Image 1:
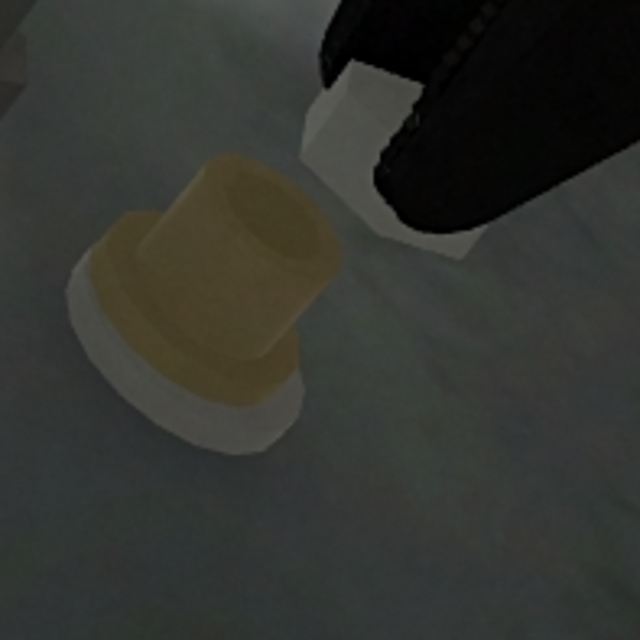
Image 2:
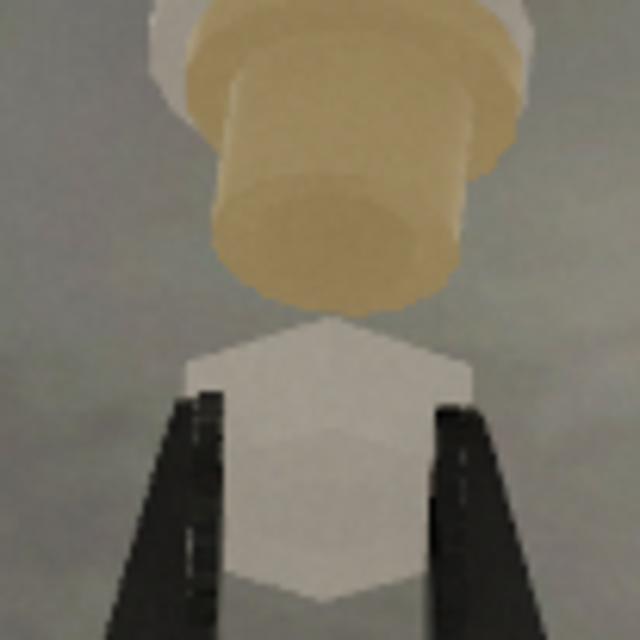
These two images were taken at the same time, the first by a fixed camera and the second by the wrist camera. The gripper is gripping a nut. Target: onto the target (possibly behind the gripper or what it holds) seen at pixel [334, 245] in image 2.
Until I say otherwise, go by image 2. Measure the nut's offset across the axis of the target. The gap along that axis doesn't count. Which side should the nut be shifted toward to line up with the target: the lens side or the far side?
the lens side
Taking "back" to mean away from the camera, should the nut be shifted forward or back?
forward
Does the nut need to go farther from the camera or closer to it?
Closer to the camera, by 5.2 mm.
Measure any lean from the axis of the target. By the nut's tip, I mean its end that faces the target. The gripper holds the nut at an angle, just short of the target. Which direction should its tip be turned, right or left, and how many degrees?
Right, 5 degrees
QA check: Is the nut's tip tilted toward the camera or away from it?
The tip is tilted 2° away from the camera.
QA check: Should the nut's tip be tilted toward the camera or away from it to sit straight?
The tip should be tilted 2° toward the camera.
